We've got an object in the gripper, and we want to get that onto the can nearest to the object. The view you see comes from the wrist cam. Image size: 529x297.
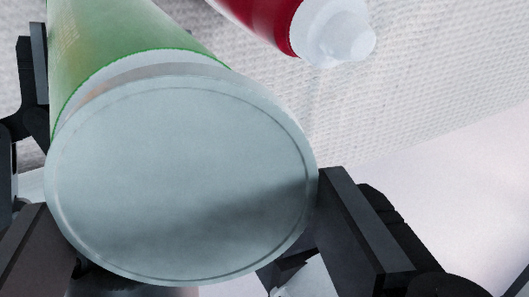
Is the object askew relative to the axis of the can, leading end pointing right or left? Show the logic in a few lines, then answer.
Leading end at (183, 186)
10 mm back along its center line: (183, 211)
If it were straight, that would be at (195, 209)
The difference has a component of 11.8 px left
At about 3.96 px/mm, that's 11.8 / 3.96 = 3.0 mm
Its back end leans asin(3.0 / 10) = 17° that way, so its leading end points right
Final answer: Right

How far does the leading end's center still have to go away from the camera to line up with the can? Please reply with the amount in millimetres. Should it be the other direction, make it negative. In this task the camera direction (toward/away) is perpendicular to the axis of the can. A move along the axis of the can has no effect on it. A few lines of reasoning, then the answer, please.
Leading end at (183, 186), can at (163, 154)
Gap along the axis ≈ 18.9 mm
Pushed straight on, it lands at (164, 150)
Its miss has a component of 2.6 px towards the camera
Scale that way ≈ 2.58 px/mm
Offset = 2.6 / 2.58 = 1.0 mm
Final answer: 1.0

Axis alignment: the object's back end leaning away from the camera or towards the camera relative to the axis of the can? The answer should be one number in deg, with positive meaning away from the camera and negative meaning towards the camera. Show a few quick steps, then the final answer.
Leading end at (183, 186)
10 mm back along its center line: (183, 211)
If it were straight, that would be at (195, 209)
The difference has a component of 3.2 px towards the camera
At about 2.73 px/mm, that's 3.2 / 2.73 = 1.2 mm
Its back end leans asin(1.2 / 10) = 7° that way, so its leading end points away from the camera
Final answer: -7
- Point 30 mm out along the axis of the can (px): (195, 216)
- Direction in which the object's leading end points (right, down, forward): [-0.03, -0.61, 0.80]
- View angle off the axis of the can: 36°
